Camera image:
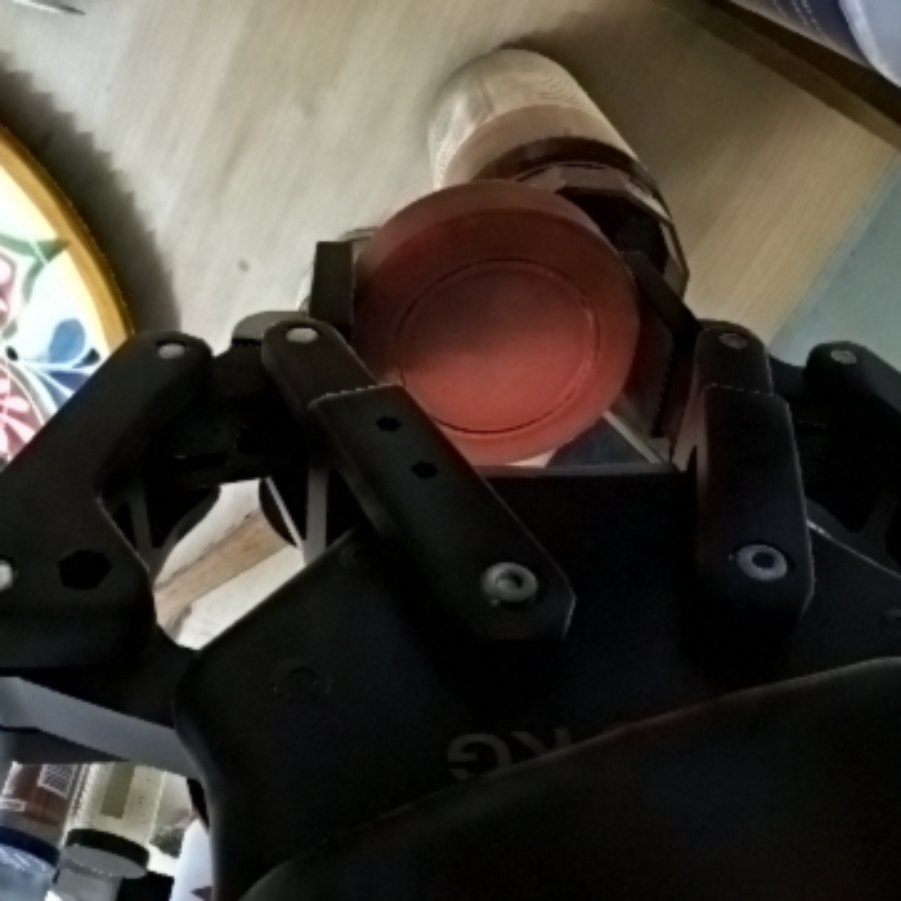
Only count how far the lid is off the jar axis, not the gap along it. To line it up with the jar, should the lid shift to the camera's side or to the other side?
the other side

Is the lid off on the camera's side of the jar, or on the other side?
the camera's side

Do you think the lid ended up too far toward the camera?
Yes

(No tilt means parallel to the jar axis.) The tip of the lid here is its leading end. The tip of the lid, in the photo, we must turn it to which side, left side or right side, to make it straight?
right

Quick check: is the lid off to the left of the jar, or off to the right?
It's off to the left.
